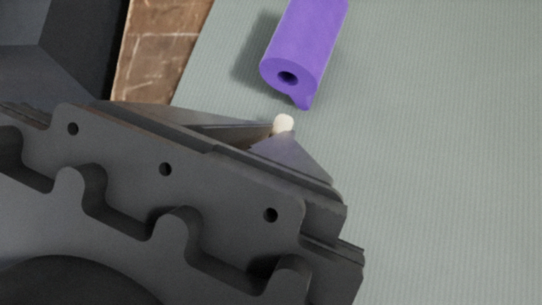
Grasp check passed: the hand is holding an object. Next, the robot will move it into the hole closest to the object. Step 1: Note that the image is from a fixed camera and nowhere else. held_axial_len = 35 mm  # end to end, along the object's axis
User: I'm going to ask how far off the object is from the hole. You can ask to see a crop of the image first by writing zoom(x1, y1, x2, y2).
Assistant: zoom(240, 40, 350, 150)
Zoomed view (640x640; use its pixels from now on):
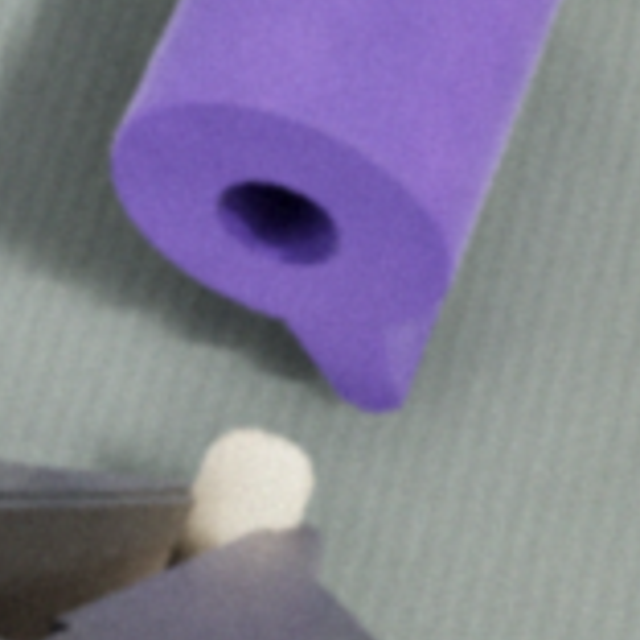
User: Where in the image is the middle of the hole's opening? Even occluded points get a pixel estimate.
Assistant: (277, 224)
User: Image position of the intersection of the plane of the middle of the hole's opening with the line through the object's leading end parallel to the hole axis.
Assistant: (328, 304)
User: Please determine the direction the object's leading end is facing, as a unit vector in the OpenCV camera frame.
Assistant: [0.36, -0.88, 0.30]
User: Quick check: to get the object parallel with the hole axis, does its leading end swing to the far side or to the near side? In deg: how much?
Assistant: 1 degree to the far side
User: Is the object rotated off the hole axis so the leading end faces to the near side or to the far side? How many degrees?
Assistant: 1 degree to the near side
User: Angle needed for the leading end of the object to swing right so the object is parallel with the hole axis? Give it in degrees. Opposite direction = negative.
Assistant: 0
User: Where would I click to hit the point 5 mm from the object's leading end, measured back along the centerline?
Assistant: (246, 504)
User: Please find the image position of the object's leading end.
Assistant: (269, 446)
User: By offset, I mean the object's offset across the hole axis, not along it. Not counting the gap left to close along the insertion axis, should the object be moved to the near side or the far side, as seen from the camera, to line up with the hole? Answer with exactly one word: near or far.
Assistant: near
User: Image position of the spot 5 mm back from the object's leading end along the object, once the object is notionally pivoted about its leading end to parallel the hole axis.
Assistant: (246, 503)
